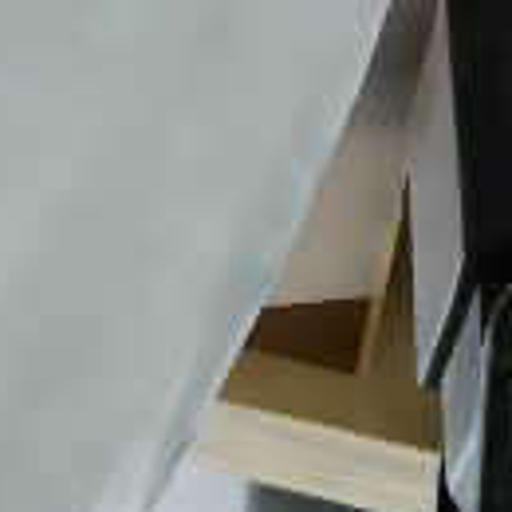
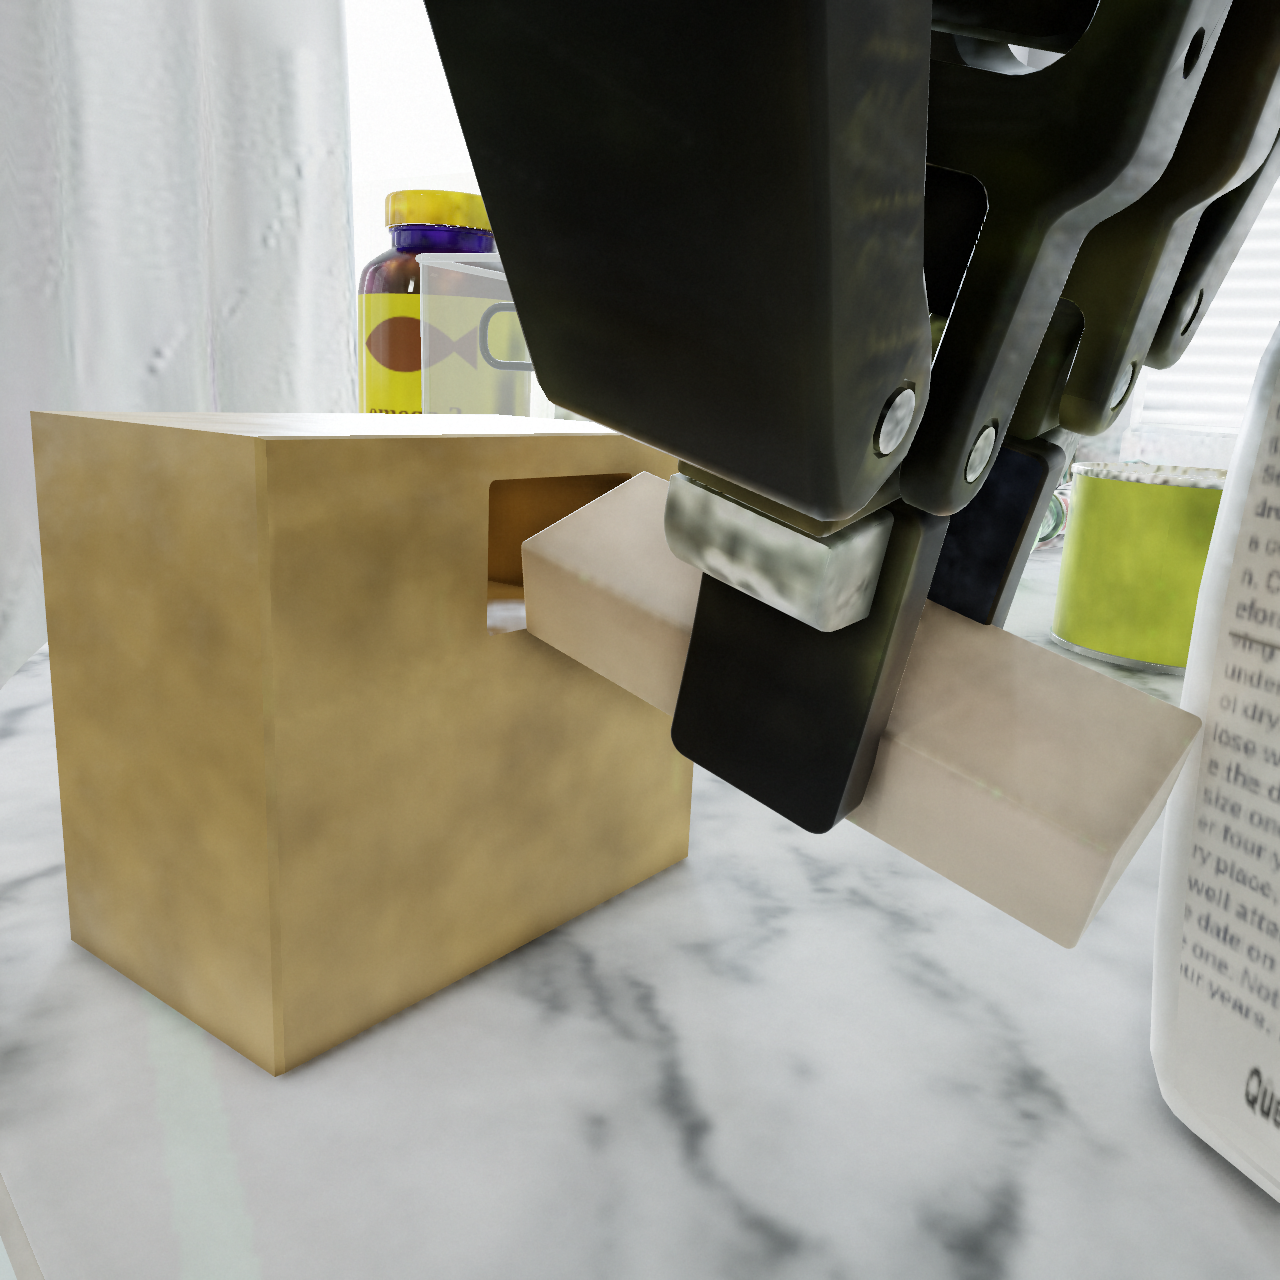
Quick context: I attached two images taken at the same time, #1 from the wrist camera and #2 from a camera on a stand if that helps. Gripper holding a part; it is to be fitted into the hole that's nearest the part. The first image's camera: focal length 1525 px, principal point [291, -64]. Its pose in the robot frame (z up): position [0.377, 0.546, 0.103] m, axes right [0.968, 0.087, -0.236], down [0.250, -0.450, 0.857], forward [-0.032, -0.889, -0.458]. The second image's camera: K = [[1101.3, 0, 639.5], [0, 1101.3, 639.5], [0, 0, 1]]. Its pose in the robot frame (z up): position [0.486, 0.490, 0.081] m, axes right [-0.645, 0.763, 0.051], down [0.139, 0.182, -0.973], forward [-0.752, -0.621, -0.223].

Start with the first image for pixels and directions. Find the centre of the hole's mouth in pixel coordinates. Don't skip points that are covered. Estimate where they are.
[251, 252]
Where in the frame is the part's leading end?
[250, 247]
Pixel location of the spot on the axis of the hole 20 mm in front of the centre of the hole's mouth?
[254, 194]
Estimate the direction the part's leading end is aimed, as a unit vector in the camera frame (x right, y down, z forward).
[-0.09, 0.67, 0.74]
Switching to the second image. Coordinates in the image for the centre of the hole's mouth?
[564, 549]
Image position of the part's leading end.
[584, 548]
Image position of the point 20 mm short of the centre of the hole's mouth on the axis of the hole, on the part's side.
[682, 569]
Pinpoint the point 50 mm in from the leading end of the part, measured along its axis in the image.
[907, 713]
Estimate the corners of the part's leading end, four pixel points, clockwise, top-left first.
[517, 541], [643, 467], [642, 554], [523, 632]
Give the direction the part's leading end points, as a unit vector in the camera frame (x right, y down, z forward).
[-0.76, -0.42, 0.50]
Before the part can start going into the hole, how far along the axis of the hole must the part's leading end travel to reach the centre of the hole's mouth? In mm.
3.6 mm
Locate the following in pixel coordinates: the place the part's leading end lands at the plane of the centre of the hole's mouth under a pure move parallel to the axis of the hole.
[564, 545]
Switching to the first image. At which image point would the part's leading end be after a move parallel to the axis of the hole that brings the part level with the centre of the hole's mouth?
[249, 257]
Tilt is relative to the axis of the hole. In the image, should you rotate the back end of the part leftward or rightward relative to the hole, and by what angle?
Leftward, 2°
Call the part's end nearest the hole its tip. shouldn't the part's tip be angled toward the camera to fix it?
no
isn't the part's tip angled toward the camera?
yes
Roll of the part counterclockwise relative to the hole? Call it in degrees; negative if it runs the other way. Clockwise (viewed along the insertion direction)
+21
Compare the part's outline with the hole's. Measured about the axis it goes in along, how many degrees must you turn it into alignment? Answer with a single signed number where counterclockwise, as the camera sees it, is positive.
-21 degrees
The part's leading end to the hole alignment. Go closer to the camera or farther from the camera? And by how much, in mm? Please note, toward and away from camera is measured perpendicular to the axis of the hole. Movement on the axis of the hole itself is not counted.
farther, 0.6 mm
